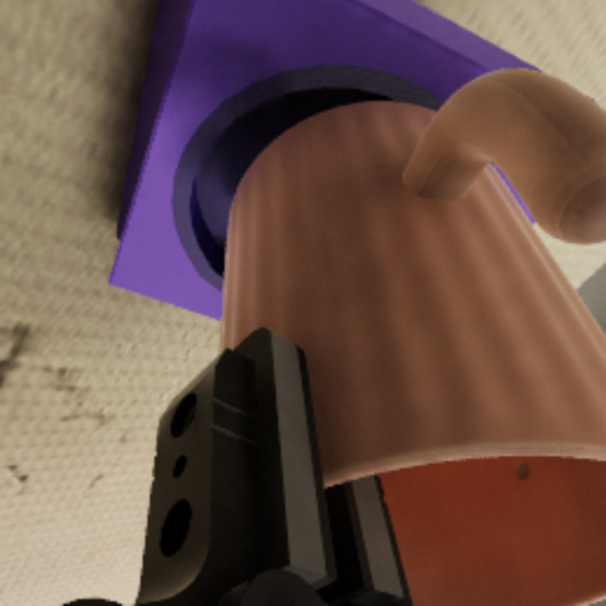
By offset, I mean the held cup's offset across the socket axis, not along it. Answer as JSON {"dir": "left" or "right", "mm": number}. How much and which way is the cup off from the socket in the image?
{"dir": "right", "mm": 10.2}
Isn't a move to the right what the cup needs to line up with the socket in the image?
No
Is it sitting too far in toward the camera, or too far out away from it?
Too far in toward the camera
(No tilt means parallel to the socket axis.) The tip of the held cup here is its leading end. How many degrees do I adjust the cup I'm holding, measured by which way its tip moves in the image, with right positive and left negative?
5°
